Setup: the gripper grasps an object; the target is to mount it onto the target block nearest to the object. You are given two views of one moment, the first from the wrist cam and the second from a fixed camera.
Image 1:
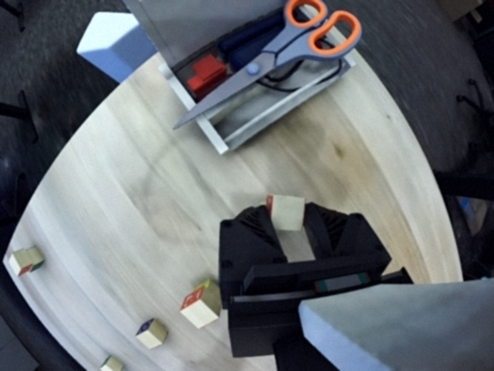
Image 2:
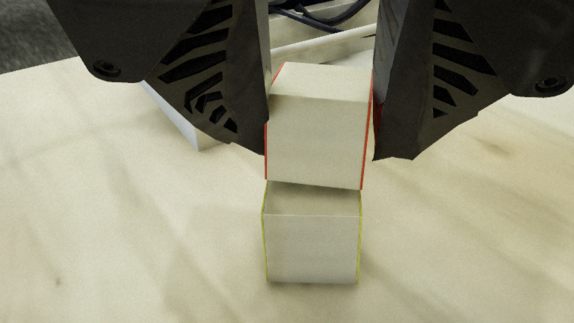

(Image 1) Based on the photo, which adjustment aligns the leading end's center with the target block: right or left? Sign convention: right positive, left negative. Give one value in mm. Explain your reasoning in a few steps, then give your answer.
Leading end at (280, 210), target block at (278, 219)
Gap along the axis ≈ 2.6 mm
Pushed straight on, it lands at (279, 209)
Its miss has a component of 1.5 px right
Scale that way ≈ 0.97 px/mm
Offset = 1.5 / 0.97 = 1.5 mm
Final answer: -1.5
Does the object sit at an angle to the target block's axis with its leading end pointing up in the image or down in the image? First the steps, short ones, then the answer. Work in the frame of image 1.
Leading end at (280, 210)
20 mm back along its center line: (285, 212)
If it were straight, that would be at (284, 214)
The difference has a component of 1.6 px up in the image
At about 1.09 px/mm, that's 1.6 / 1.09 = 1.5 mm
Its back end leans asin(1.5 / 20) = 4° that way, so its leading end points down in the image
Final answer: Down
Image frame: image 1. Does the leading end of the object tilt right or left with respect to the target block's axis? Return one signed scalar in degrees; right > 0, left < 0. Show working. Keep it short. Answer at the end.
Leading end at (280, 210)
20 mm back along its center line: (285, 212)
If it were straight, that would be at (284, 214)
The difference has a component of 1.0 px right
At about 1.08 px/mm, that's 1.0 / 1.08 = 0.9 mm
Its back end leans asin(0.9 / 20) = 3° that way, so its leading end points left
Final answer: -3
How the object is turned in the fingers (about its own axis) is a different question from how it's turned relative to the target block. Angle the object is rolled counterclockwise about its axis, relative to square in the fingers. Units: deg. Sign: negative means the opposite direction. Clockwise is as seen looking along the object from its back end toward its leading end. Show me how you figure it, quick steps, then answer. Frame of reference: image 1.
Across its leading end, its midline runs from (278, 224) to (281, 195)
Square in the fingers, that would run from (280, 224) to (280, 195)
So it's rolled about 6° clockwise
Final answer: -6
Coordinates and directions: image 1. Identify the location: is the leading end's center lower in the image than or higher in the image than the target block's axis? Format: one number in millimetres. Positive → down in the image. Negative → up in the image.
-9.5
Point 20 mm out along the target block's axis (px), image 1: (281, 223)
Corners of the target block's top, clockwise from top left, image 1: (263, 205), (293, 204), (292, 232), (263, 233)
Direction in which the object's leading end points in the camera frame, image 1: [-0.08, 0.01, 1.00]
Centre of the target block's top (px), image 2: (312, 186)
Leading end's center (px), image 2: (318, 162)
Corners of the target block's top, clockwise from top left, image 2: (269, 160), (358, 161), (363, 216), (259, 214)
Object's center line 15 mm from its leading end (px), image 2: (320, 121)
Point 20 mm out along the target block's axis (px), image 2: (312, 131)
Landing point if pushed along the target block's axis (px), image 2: (318, 169)
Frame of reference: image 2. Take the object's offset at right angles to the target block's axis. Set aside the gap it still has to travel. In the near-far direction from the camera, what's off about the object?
It's too far from the camera.
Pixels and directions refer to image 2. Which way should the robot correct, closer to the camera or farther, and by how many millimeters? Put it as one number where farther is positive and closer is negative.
-9.5 mm
